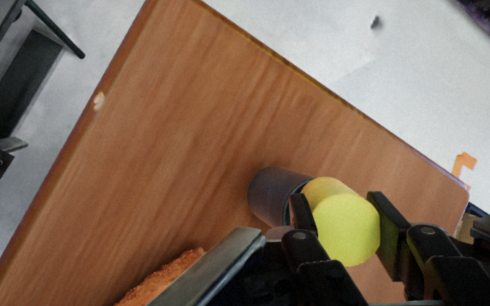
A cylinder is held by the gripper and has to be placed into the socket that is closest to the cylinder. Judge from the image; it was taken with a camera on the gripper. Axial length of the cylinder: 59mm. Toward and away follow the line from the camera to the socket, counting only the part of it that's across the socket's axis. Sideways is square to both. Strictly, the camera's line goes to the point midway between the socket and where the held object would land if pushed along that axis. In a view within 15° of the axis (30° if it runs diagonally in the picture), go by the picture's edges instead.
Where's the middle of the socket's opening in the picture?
(315, 213)
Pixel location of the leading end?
(324, 202)
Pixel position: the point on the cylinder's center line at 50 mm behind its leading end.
(341, 224)
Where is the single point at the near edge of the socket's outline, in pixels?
(288, 201)
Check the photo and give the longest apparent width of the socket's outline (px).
68 px
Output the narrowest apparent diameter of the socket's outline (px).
56 px
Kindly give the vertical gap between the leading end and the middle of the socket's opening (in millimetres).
18.5 mm
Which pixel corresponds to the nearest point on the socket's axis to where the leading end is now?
(332, 222)
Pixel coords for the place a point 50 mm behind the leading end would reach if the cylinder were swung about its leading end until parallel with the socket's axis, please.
(389, 229)
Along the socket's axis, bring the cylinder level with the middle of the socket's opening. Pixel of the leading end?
(307, 195)
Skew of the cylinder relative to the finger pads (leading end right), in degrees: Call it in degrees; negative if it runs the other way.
2.2
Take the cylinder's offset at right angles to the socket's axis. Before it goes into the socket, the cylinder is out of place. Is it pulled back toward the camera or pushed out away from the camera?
Pulled back
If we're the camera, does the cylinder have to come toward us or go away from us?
away from us
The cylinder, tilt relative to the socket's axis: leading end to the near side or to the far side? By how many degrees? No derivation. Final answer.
far side, 24.7°
